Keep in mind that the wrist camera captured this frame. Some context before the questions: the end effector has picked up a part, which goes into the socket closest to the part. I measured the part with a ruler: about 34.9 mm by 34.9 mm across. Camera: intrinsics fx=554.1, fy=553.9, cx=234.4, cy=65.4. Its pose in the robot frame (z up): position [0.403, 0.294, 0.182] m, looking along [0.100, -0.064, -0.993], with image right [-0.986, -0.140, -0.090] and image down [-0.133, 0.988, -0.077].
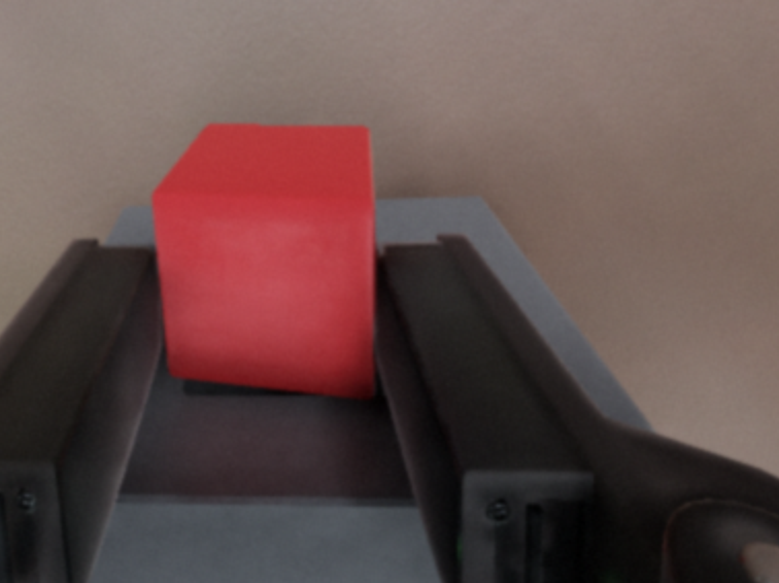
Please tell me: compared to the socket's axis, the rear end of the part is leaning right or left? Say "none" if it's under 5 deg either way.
none

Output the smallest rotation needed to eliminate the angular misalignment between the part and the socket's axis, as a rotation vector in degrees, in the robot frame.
[-2, 0, 0]

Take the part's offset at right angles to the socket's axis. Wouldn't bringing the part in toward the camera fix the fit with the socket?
No

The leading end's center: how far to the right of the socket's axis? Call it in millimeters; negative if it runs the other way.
-1.8

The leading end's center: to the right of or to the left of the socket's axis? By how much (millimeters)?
left, 1.8 mm

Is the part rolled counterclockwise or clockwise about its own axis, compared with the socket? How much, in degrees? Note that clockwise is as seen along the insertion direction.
clockwise, 8 deg

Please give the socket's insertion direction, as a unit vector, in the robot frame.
[-0.17, 0.93, -0.33]

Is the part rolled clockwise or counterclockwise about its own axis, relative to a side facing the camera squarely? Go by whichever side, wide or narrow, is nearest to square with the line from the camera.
clockwise

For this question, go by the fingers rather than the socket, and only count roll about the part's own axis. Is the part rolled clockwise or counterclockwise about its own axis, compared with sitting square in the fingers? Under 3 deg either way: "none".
clockwise

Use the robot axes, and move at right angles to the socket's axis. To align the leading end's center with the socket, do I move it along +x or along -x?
-x

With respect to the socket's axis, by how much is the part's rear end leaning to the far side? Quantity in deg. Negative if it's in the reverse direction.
+2
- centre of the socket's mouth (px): (289, 317)
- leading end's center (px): (280, 322)
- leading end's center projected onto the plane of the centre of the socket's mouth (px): (281, 325)
